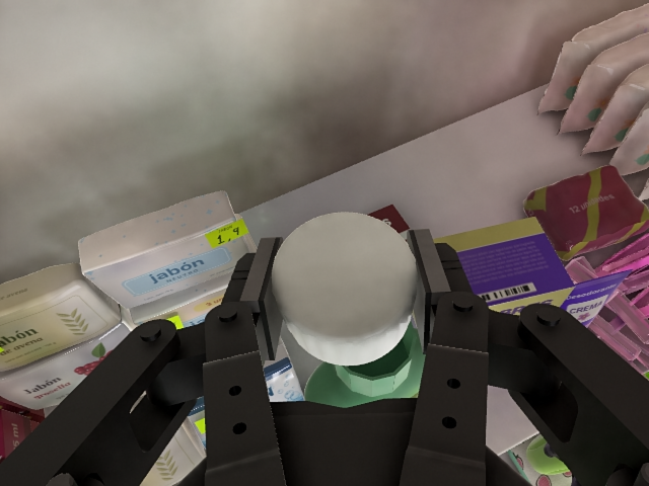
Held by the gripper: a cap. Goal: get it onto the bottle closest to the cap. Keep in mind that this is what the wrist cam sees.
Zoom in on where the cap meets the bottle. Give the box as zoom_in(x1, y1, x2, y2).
zoom_in(250, 160, 520, 430)
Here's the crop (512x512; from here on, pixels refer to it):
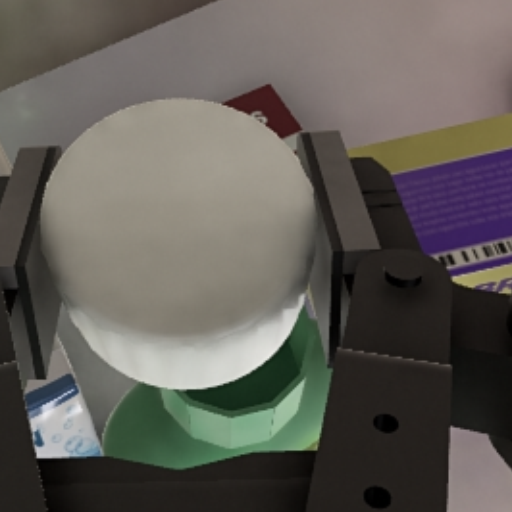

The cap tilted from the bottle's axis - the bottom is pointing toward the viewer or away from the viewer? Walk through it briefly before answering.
If it were straight, the cap would be seen about 24° from end-on
It's seen about 17° from end-on
Its upper end leans 24 - 17 = 7° toward the viewer, so its bottom points away from the viewer
Final answer: away

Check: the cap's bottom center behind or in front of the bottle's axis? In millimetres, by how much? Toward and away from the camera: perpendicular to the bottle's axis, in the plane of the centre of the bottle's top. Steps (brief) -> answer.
Bottom at [184, 276], bottle at [231, 335]
Gap along the axis ≈ 43.5 mm
Pushed straight on, it lands at [192, 354]
Its miss has a component of 17.5 px toward the viewer
Scale that way ≈ 4.25 px/mm
Offset = 17.5 / 4.25 = 4.1 mm
Final answer: in front, 4.1 mm

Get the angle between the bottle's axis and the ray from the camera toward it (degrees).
20°

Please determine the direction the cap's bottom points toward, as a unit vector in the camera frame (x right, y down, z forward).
[0.08, 0.41, 0.91]

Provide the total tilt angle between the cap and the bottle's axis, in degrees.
7°
